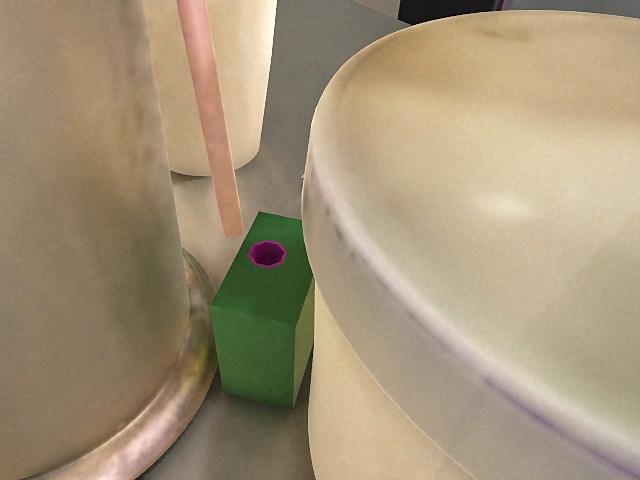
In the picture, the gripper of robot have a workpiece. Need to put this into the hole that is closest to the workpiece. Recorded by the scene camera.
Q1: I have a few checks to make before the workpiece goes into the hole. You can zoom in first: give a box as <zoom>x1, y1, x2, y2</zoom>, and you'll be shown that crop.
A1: <zoom>180, 150, 340, 310</zoom>
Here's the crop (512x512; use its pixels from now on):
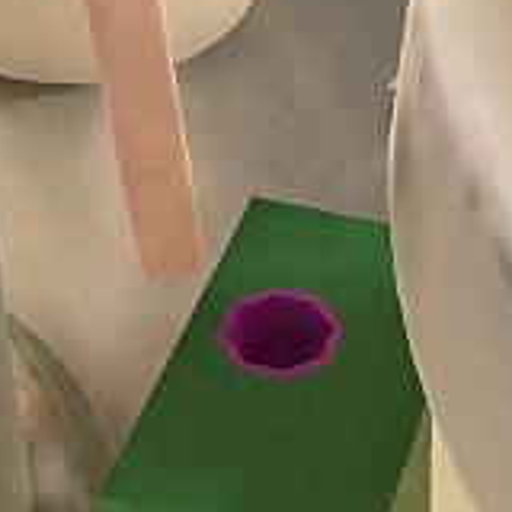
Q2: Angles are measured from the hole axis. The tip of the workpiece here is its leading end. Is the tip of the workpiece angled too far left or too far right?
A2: Too far right
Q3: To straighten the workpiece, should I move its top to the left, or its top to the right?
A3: Top to the right
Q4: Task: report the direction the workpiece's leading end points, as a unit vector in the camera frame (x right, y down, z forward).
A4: [0.01, 0.71, 0.70]
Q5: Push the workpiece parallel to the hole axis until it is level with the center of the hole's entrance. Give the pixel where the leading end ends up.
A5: (176, 312)
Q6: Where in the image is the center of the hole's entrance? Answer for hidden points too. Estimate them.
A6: (279, 332)
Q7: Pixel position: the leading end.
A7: (171, 261)
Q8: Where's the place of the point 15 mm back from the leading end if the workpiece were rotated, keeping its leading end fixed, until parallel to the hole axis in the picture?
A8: (159, 125)
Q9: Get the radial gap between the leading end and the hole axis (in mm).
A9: 9.5 mm
